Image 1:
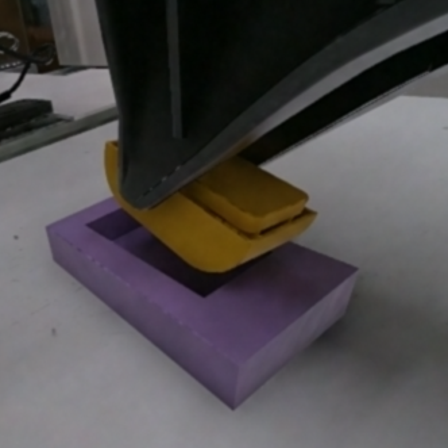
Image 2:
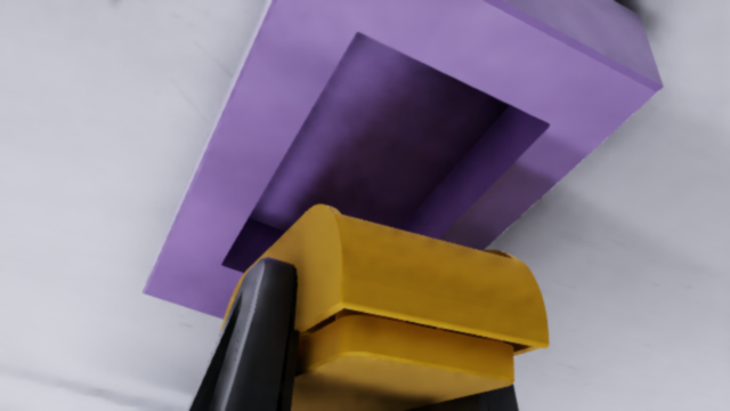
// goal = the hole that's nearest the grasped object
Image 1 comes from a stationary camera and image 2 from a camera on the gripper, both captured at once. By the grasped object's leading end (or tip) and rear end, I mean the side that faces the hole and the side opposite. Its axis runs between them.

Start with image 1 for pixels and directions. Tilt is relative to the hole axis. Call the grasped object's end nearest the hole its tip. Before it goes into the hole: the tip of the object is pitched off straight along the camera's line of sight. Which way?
Away from the lens
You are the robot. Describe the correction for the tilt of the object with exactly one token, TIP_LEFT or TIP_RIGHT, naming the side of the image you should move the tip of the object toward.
TIP_RIGHT
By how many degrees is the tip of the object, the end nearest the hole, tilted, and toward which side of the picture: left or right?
15° to the left
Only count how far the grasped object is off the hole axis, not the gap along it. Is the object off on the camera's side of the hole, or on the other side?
the camera's side
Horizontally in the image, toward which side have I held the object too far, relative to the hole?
The right.
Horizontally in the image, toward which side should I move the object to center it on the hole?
The left.
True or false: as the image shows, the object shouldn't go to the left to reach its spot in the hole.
False
